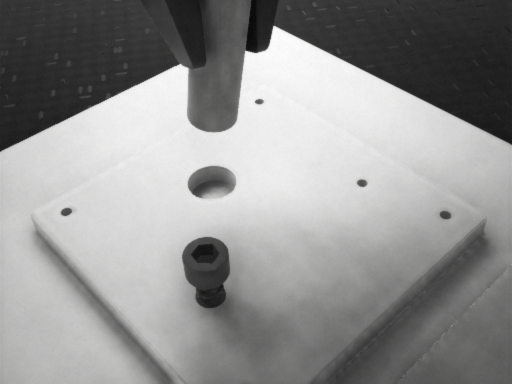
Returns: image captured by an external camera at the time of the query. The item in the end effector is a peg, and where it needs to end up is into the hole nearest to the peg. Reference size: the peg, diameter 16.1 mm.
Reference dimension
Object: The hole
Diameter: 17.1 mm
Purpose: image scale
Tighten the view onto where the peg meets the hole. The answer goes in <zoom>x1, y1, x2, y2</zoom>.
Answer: <zoom>100, 0, 400, 300</zoom>
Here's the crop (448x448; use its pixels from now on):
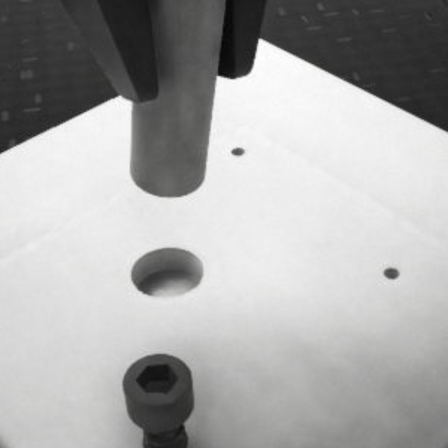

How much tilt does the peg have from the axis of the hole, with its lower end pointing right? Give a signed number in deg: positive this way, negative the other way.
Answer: -7

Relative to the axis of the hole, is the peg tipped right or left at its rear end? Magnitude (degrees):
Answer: Right, 7°

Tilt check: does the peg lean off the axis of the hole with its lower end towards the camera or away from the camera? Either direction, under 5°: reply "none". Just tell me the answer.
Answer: Away

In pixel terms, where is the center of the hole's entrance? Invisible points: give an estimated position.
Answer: (167, 271)

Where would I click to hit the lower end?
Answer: (167, 173)

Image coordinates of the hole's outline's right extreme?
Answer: (203, 268)

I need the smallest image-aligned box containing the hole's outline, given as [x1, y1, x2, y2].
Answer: [131, 247, 203, 297]

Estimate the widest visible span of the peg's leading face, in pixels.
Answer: 76 px

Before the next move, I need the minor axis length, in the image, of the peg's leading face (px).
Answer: 51 px

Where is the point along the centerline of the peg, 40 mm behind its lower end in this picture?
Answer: (179, 9)

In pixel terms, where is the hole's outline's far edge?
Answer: (165, 247)

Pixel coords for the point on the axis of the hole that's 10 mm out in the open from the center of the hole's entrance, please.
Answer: (164, 240)

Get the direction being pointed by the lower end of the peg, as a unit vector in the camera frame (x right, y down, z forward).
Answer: [-0.11, 0.64, 0.76]

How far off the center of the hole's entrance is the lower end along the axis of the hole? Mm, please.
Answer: 30 mm

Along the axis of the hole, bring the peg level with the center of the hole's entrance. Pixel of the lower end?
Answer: (177, 274)

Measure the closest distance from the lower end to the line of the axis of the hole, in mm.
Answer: 3 mm
